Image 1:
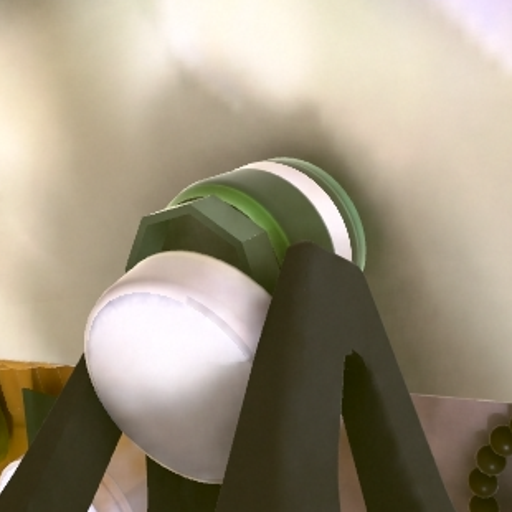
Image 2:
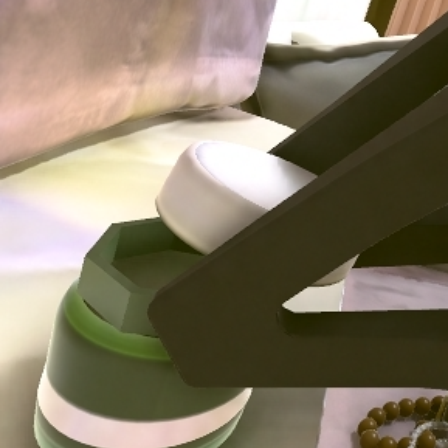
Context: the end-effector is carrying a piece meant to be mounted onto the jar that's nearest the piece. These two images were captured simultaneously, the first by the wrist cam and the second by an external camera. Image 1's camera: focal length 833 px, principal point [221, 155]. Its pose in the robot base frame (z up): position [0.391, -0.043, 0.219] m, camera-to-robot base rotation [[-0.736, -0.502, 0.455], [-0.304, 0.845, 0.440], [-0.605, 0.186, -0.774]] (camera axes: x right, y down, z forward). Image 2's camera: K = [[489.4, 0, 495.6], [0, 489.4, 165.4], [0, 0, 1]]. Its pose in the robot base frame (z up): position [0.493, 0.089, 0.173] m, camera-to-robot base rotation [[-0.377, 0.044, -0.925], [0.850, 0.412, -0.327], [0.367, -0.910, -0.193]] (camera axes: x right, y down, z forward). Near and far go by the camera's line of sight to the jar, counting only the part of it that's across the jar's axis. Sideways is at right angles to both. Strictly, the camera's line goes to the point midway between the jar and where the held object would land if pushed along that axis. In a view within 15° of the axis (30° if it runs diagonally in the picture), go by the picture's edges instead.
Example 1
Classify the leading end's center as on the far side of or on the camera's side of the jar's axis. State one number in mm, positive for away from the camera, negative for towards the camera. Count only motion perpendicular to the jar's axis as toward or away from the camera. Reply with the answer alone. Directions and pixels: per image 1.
-1.5
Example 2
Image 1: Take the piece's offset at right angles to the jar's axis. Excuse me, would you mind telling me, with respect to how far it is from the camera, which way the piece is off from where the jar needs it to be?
Too near the camera
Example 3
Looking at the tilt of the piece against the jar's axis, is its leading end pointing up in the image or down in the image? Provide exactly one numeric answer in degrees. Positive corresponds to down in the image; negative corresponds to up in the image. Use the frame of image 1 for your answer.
-10
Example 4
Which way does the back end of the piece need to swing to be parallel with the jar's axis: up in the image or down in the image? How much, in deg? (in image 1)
10° up
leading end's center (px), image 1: [209, 350]
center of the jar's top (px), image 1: [190, 289]
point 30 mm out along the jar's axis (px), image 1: [33, 366]
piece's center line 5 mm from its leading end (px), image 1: [190, 369]
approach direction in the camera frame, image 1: [0.60, -0.19, 0.77]
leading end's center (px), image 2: [261, 233]
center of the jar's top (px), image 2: [195, 253]
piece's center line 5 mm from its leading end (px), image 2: [274, 208]
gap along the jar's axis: 3.7 mm
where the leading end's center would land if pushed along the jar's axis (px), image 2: [255, 252]
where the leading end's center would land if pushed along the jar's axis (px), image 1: [225, 340]
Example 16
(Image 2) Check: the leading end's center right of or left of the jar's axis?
right
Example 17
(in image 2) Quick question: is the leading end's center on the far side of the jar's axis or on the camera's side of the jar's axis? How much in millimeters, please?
3.5 mm to the far side
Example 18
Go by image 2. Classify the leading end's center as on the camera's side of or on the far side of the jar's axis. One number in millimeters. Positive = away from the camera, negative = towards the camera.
+3.5
